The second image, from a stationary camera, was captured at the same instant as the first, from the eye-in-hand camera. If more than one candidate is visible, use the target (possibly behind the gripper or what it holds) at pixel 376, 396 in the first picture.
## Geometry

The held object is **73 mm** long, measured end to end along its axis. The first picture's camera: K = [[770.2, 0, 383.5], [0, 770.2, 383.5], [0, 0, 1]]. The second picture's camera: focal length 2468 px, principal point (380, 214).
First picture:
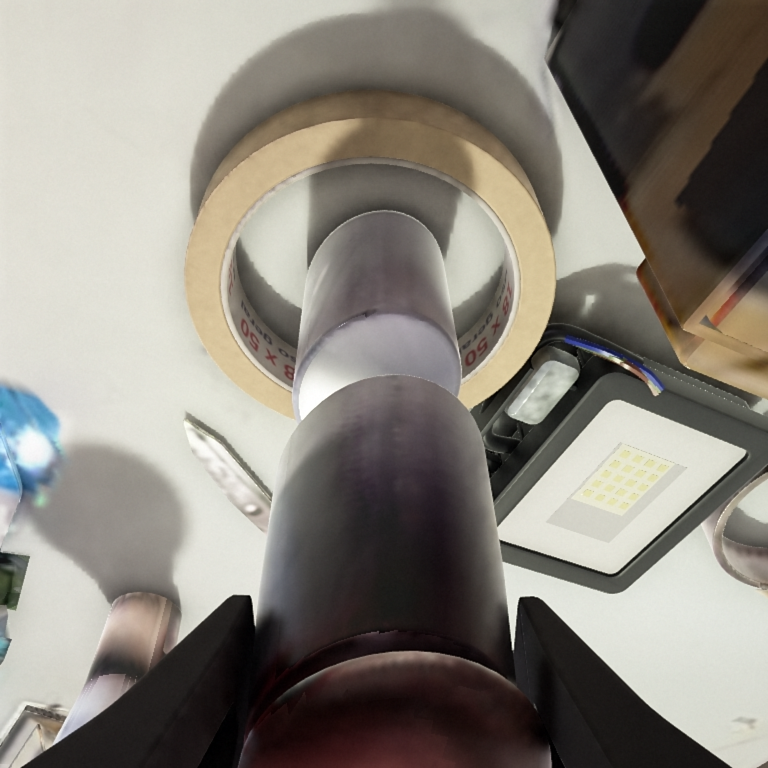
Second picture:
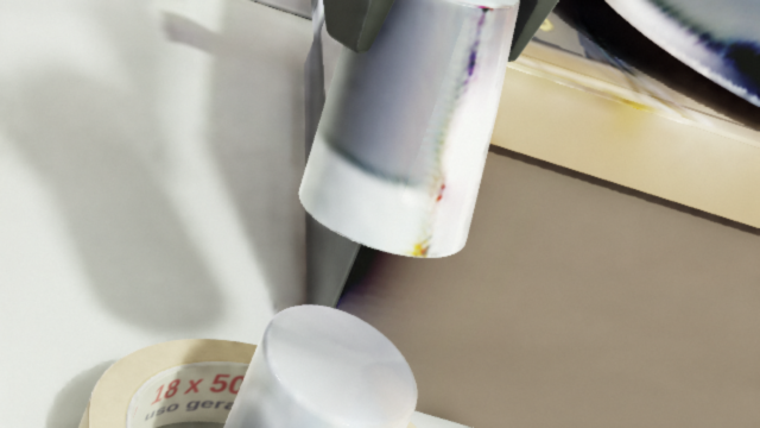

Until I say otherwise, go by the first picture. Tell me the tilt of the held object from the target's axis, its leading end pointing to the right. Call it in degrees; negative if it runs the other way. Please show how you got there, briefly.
Leading end at (378, 486)
50 mm back along its center line: (379, 696)
If it were straight, that would be at (384, 743)
The difference has a component of 4.2 px to the left
At about 7.15 px/mm, that's 4.2 / 7.15 = 0.6 mm
Its rear end leans asin(0.6 / 50) = 1° that way, so its leading end points to the right
So: 1

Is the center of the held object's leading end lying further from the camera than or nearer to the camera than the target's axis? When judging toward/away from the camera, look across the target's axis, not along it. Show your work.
The first picture: leading end at (378, 486), target at (376, 396)
The second picture: leading end at (382, 216), target at (342, 362)
Let g be the gap along the axis, d the offset away from the first picture's camera, and s the offset to the right in the first picture
s ≈ 0.2 mm
In the first picture it looks 17.5 mm out along the axis: 0.65 g + 0.76 d = 17.5
In the second picture it looks 34.8 mm out along the axis: 0.86 g - 0.39 d + 0.33 s = 34.8
Solving: g = 36.6 mm, d = -8.3 mm
So: Nearer

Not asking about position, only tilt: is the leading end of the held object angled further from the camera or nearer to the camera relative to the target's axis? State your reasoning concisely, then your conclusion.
If it were straight, the held object would be seen about 47° from end-on
It's seen about 35° from end-on
Its rear end leans 47 - 35 = 12° nearer to the camera, so its leading end points further from the camera
So: Further

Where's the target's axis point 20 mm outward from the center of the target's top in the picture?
(377, 456)

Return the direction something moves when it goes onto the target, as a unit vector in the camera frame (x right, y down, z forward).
[-0.02, -0.64, 0.77]

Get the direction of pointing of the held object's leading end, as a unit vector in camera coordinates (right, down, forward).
[-0.01, -0.45, 0.89]

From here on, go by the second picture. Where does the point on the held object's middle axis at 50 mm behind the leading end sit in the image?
(435, 13)

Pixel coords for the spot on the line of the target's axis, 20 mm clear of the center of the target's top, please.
(372, 295)

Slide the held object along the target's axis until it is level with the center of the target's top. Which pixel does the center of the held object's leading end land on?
(327, 340)

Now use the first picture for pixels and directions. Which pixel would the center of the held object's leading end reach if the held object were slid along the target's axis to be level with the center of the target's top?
(376, 368)
